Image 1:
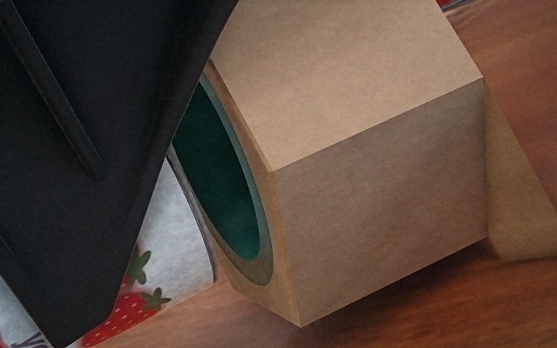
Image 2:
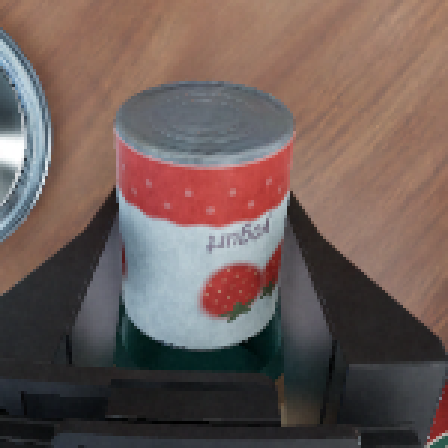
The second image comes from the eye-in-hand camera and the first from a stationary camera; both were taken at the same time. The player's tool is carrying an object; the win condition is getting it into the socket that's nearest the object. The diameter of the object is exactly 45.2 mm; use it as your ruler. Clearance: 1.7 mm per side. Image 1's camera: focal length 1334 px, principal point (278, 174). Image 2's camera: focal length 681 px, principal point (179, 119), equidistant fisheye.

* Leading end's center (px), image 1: (168, 184)
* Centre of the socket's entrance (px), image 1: (203, 153)
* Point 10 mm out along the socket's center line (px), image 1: (159, 172)
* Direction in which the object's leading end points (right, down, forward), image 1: [0.87, -0.43, 0.23]
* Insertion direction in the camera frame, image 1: [0.88, -0.40, 0.28]
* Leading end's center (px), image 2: (200, 298)
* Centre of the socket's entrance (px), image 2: (201, 326)
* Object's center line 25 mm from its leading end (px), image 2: (202, 231)
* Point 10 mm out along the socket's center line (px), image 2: (202, 303)
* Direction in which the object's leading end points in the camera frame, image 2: [-0.01, 0.89, 0.45]
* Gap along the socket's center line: 9 mm
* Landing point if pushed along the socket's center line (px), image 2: (199, 319)
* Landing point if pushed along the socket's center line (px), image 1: (208, 166)
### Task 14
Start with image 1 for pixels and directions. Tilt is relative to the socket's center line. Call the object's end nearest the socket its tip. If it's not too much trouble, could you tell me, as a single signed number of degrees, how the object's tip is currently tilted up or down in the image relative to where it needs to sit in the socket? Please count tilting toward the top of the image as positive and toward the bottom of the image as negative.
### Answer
+2°
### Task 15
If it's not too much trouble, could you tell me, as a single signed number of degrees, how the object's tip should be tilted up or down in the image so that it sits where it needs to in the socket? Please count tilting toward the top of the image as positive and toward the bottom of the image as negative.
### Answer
-2°
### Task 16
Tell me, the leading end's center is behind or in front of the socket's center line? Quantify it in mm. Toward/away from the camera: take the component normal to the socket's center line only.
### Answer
Behind, 1 mm
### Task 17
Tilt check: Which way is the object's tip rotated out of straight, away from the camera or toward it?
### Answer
The tip is rotated 2° toward the camera.
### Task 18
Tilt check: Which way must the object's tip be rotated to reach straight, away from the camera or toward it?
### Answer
The tip must be rotated 2° away from the camera.
